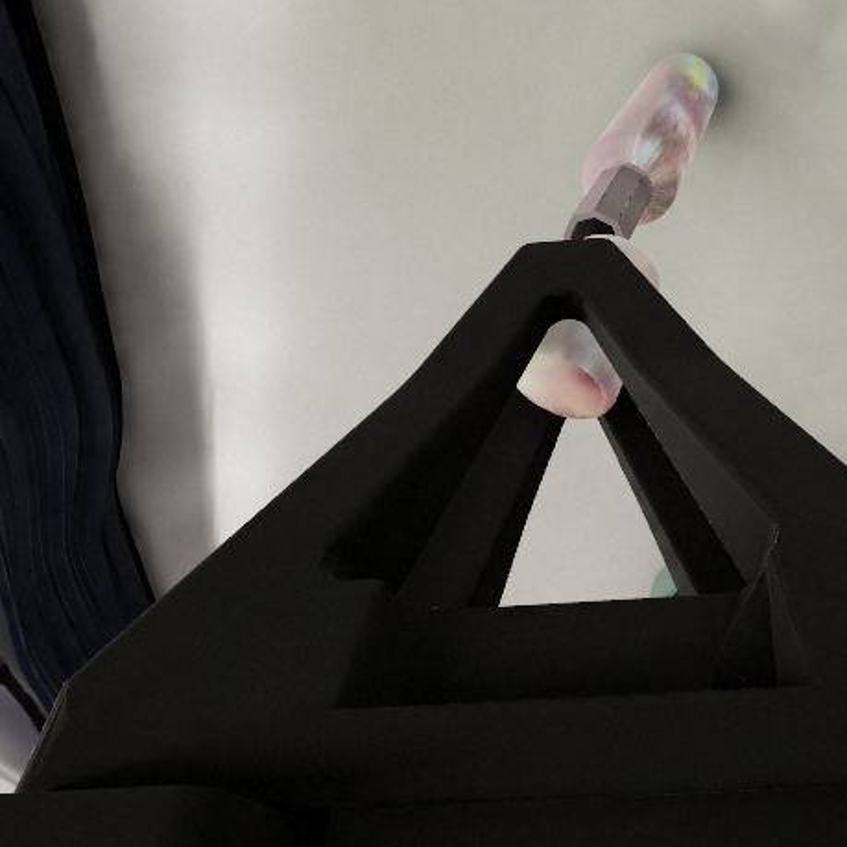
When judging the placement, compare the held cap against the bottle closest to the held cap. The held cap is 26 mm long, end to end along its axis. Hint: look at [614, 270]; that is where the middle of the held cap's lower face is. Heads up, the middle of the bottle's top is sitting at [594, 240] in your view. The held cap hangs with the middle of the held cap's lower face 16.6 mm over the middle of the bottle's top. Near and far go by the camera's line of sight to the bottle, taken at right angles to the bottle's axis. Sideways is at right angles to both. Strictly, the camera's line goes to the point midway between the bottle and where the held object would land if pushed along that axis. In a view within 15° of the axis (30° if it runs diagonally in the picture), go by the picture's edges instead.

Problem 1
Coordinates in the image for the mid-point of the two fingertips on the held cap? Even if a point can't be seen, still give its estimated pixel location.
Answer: [572, 290]

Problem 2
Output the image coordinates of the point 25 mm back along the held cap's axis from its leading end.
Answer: [561, 381]

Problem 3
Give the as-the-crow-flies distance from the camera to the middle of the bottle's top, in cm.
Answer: 13.3 cm

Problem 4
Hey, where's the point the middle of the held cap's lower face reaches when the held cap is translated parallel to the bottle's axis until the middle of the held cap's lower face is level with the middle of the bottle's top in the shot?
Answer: [636, 226]

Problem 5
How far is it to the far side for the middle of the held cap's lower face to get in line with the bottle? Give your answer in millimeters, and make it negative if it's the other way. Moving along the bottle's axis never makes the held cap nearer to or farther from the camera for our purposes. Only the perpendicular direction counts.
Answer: 7.1

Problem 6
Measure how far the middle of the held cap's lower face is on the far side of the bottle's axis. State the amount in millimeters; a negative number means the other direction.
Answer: -7.1

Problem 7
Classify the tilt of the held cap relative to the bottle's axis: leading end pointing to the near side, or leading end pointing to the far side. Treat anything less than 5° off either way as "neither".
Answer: near side

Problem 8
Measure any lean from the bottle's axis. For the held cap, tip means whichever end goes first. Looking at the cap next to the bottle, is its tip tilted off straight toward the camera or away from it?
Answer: Its tip is tilted off toward the camera.
